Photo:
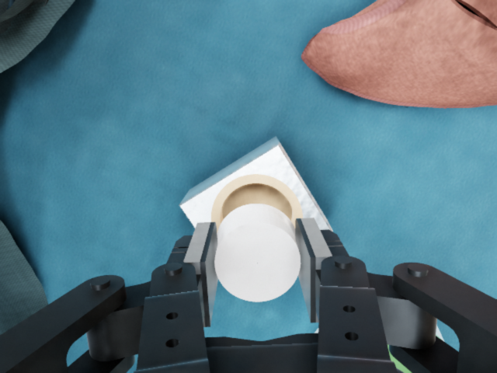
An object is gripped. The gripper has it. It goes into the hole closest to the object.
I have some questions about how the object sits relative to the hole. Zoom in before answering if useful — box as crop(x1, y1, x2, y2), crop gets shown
crop(150, 170, 330, 350)
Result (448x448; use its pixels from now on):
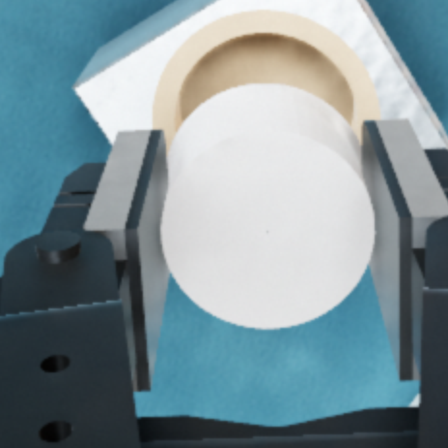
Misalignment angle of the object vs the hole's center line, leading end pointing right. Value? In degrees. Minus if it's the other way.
-1
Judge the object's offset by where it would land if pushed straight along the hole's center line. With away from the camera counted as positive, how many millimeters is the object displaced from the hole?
1.9 mm
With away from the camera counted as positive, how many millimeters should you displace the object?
-1.9 mm
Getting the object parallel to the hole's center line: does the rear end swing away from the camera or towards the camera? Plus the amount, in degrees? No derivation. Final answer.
0 degrees
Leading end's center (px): [266, 182]
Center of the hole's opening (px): [266, 123]
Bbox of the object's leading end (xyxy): [165, 83, 368, 277]
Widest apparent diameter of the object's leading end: 204 px
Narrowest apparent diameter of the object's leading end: 193 px
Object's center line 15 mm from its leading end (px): [267, 221]
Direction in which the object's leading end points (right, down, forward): [0.01, -0.24, 0.97]
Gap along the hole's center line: 24.2 mm
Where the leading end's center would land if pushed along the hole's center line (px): [267, 133]
